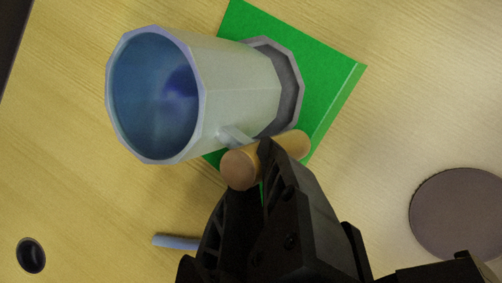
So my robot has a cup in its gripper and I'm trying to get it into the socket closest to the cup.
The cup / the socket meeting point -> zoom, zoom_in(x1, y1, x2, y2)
zoom_in(90, 0, 330, 240)
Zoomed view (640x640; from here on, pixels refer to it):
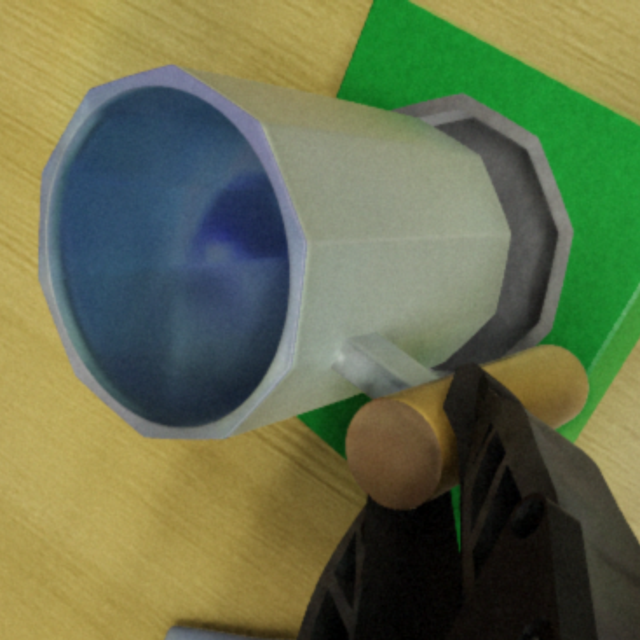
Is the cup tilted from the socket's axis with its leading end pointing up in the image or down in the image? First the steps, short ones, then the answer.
Leading end at (398, 246)
50 mm back along its center line: (304, 253)
If it were straight, that would be at (295, 246)
The difference has a component of 6.4 px down in the image
At about 3.65 px/mm, that's 6.4 / 3.65 = 1.8 mm
Its back end leans asin(1.8 / 50) = 2° that way, so its leading end points up in the image
Answer: Up
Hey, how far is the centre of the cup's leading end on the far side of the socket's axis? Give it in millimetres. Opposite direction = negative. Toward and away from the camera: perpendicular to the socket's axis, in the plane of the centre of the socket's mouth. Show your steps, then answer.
Leading end at (398, 246), socket at (434, 248)
Gap along the axis ≈ 4.6 mm
Pushed straight in, it lands at (406, 246)
Its miss has a component of 28.1 px away from the camera
Scale that way ≈ 2.52 px/mm
Offset = 28.1 / 2.52 = 11.2 mm
Answer: +11.2
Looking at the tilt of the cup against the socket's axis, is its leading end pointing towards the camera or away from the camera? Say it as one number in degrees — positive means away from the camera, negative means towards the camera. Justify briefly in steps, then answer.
If it were straight, the cup would be seen about 35° from end-on
It's seen about 31° from end-on
Its back end leans 35 - 31 = 4° towards the camera, so its leading end points away from the camera
Answer: +4
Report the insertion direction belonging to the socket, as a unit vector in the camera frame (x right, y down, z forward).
[0.54, -0.13, 0.83]
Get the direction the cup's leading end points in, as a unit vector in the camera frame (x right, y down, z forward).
[0.49, -0.17, 0.86]
